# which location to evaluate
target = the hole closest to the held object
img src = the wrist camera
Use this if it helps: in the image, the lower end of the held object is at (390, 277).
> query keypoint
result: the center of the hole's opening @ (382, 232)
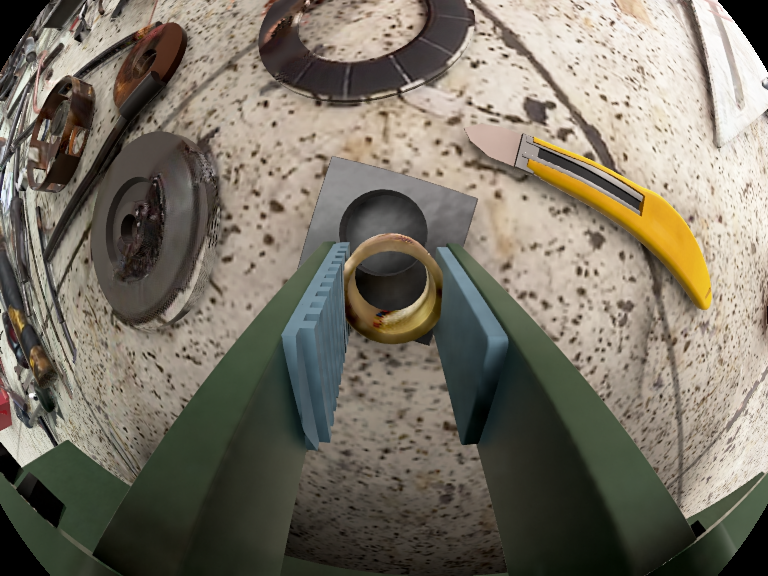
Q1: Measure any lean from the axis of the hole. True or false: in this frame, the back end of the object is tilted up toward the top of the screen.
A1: False
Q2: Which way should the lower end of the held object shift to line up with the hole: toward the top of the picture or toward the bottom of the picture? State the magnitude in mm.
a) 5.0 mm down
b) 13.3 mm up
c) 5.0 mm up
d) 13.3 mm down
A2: b
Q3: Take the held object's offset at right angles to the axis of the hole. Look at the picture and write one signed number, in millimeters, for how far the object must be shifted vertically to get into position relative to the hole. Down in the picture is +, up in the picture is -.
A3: -13.3 mm
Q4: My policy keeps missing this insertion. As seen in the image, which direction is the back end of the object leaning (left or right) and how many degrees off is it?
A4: Right, 5 degrees
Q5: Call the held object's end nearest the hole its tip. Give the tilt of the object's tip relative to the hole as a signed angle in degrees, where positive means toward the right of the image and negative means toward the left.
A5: -5°
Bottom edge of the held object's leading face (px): (390, 320)
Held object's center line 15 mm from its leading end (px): (391, 291)
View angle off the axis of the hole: 6 degrees
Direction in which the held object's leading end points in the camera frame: [0.01, -0.26, 0.97]
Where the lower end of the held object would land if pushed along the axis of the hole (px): (392, 275)
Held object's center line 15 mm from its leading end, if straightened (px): (386, 283)
